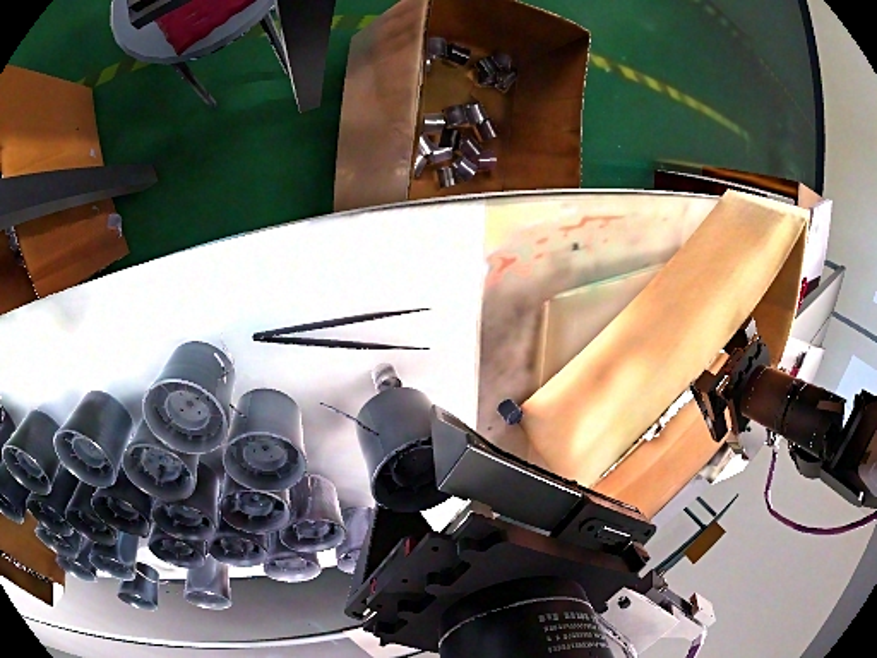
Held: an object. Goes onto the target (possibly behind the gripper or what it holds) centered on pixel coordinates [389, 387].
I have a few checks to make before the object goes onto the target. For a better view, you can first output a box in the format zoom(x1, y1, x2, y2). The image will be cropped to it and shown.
zoom(270, 340, 470, 540)
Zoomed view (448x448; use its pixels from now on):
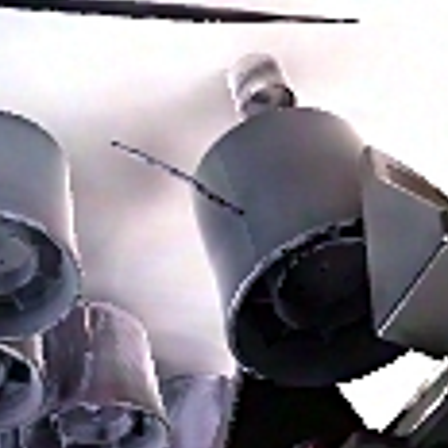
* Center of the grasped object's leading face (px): (283, 186)
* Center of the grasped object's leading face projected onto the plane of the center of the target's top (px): (257, 120)

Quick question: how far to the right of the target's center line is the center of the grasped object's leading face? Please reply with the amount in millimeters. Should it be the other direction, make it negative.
-4.5

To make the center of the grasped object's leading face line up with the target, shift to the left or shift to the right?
Right

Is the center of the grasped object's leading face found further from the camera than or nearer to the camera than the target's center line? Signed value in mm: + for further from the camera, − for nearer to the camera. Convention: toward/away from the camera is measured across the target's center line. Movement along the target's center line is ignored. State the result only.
3.0

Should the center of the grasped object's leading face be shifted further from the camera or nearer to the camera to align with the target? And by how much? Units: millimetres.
Nearer, 3.0 mm
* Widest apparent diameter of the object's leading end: 188 px
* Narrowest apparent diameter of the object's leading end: 143 px

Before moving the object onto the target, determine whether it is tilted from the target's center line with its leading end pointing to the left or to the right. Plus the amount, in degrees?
Left, 4°

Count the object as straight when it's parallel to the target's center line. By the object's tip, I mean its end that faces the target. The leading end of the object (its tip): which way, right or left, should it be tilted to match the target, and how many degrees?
Right, 4°
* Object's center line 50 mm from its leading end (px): (347, 310)
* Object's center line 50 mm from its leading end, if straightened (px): (337, 321)
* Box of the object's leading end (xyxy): [190, 106, 370, 257]

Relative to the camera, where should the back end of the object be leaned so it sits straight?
Away from the camera

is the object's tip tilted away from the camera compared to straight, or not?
yes
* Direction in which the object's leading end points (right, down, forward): [-0.38, -0.36, 0.85]
